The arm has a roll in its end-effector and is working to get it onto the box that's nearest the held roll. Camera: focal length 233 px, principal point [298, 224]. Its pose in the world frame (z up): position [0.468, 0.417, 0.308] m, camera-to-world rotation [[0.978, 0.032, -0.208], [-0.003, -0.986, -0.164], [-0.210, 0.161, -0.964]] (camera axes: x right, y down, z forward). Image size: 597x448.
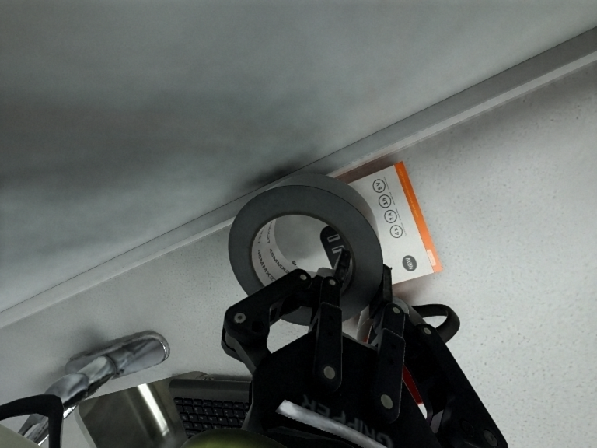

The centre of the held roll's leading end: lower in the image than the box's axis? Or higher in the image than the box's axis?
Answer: Higher
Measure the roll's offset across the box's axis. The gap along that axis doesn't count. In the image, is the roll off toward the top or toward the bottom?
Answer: Top
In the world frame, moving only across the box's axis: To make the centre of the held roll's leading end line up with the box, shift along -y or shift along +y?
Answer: -y
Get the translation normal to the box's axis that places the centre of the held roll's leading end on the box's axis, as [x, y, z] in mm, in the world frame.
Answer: [20.2, -22.2, 0.0]
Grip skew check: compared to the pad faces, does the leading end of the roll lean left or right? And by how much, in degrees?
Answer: Left, 2 degrees
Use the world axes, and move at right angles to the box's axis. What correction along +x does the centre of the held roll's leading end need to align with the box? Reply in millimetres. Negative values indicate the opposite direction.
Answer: 20.2
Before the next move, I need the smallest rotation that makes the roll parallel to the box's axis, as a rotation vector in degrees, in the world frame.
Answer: [-11, 2, 0]
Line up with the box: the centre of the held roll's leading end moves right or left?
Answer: Right
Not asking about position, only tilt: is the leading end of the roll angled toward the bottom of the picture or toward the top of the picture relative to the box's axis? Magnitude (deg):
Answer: Up, 11 degrees
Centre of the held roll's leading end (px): [312, 236]
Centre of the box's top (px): [336, 246]
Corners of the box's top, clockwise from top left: [245, 225], [403, 160], [443, 270], [283, 315]
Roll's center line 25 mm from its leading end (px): [307, 248]
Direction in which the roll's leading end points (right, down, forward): [0.25, -0.35, 0.91]
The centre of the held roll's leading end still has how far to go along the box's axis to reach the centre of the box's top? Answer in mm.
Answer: Unclear from nearly end-on: about 30 to 59 mm. A look from the side would settle it.
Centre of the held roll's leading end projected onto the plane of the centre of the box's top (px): [319, 226]
